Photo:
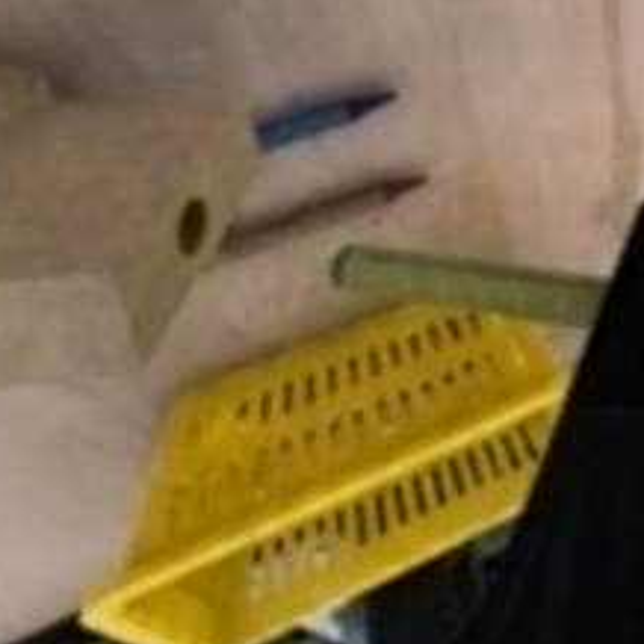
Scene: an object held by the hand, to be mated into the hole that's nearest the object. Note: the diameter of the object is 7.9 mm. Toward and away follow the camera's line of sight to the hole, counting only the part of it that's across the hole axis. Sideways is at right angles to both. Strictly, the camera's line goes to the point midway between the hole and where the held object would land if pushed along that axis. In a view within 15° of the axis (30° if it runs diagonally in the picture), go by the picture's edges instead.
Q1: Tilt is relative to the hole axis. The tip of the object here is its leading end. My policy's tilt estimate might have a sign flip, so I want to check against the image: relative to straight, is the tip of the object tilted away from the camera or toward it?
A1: The tip is tilted away from the camera.
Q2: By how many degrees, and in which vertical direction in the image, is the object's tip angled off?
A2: 10° up
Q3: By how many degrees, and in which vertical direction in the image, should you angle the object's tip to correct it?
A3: 10° down
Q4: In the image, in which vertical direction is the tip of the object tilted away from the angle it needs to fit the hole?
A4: Up
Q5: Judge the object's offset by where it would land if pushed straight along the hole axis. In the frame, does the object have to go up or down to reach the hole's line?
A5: It has to go up in the frame.
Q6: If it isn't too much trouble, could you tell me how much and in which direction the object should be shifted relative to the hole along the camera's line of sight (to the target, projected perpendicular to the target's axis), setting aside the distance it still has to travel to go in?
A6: 4 mm away from the camera
